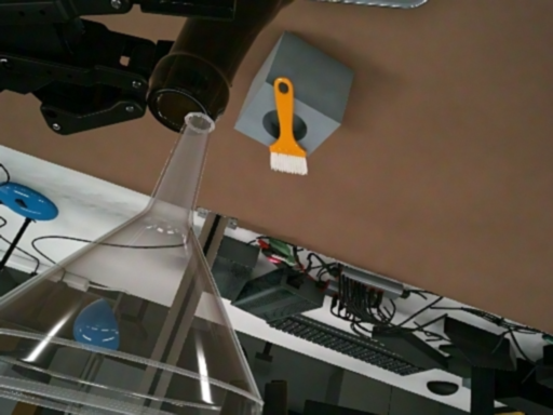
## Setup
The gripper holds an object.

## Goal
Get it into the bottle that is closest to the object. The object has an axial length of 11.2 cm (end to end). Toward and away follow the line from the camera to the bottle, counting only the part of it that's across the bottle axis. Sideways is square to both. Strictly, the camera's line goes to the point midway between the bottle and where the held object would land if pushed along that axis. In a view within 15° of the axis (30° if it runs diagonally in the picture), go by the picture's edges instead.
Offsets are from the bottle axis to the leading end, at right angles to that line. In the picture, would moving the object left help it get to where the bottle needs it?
Yes
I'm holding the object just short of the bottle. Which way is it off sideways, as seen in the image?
Right.
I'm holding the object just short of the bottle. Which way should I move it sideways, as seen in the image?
Left.
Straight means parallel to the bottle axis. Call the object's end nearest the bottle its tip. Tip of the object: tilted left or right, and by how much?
Left by 4.7°
